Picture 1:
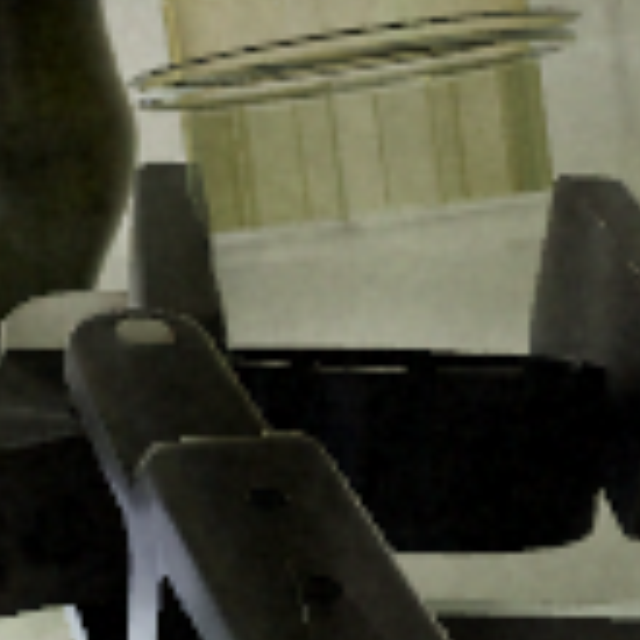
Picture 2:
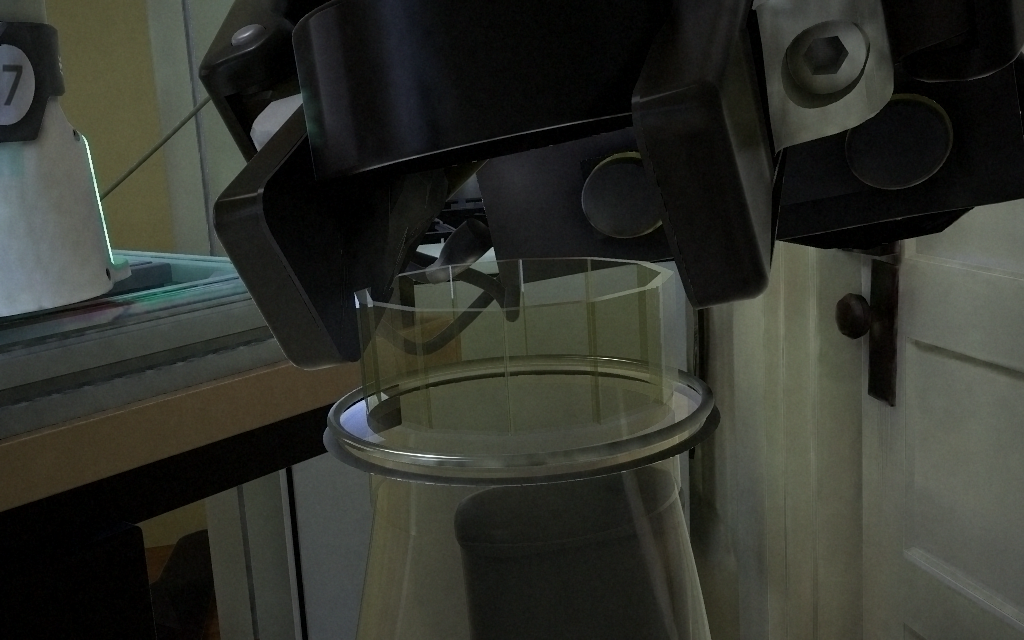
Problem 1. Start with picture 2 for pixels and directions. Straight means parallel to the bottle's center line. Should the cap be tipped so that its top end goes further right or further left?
right
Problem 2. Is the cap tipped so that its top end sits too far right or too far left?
left
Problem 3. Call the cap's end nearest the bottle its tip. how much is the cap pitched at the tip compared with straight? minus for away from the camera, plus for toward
+5°
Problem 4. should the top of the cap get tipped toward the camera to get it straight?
yes
